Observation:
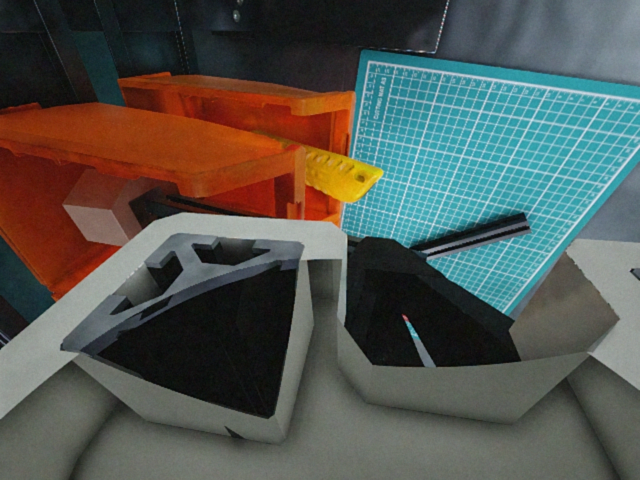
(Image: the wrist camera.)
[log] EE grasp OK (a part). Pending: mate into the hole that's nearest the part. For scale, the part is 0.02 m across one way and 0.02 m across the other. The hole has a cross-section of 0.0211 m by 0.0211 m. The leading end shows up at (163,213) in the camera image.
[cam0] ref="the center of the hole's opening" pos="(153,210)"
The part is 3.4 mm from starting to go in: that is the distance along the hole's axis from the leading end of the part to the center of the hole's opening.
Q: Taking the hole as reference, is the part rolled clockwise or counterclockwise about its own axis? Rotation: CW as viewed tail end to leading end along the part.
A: Clockwise
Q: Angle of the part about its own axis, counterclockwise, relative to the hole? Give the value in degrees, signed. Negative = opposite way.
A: -16
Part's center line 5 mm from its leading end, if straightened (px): (170,214)
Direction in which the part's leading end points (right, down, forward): [-0.92, -0.23, 0.33]
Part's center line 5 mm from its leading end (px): (170,215)
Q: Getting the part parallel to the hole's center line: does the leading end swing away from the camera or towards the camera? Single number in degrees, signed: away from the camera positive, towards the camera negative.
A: -1
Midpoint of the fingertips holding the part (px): (376,266)
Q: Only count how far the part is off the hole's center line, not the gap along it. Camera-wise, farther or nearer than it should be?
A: Farther
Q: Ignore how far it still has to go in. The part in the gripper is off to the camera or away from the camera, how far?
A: Away from the camera, 4 mm.
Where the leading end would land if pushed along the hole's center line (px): (158,213)
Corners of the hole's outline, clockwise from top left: (127,202), (159,185), (174,217), (146,236)
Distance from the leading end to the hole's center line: 4 mm
